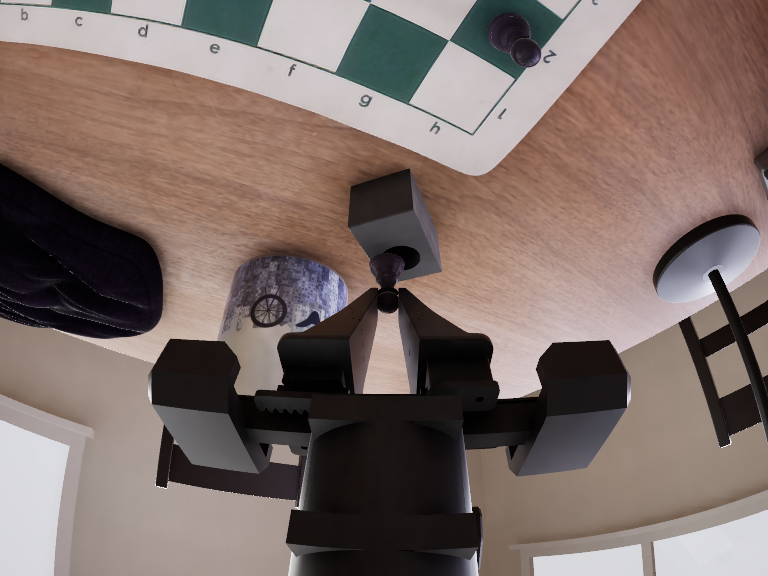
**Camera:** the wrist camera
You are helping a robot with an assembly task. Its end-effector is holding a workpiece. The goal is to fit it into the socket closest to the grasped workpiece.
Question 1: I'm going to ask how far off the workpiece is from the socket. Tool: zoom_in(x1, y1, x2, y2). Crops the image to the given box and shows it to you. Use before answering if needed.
zoom_in(330, 210, 450, 330)
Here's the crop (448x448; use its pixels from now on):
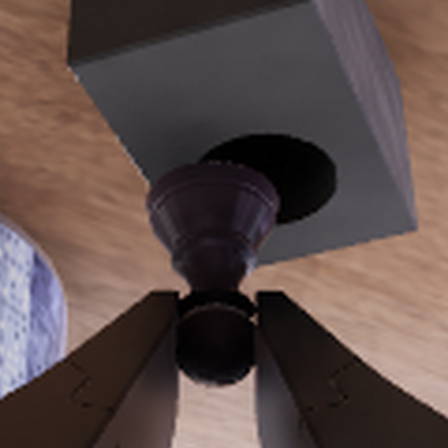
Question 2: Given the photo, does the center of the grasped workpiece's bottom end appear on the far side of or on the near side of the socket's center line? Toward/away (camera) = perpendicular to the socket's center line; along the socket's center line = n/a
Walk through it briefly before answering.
Leading end at (212, 202), socket at (264, 182)
Gap along the axis ≈ 7.1 mm
Pushed straight in, it lands at (211, 166)
Its miss has a component of 17.7 px to the near side
Scale that way ≈ 4.05 px/mm
Offset = 17.7 / 4.05 = 4.4 mm
Answer: Near side
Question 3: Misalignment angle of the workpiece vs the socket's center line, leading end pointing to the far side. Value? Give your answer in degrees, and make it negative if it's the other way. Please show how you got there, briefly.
If it were straight, the workpiece would be seen about 52° from end-on
It's seen about 52° from end-on
Its back end leans 52 - 52 = 0°
Answer: 0
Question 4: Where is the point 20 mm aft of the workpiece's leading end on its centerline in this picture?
(215, 312)
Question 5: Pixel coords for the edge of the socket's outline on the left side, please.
(190, 184)
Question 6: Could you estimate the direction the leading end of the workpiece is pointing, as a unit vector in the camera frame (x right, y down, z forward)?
[-0.02, -0.82, 0.57]
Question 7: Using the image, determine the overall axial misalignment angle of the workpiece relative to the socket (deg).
1 degree
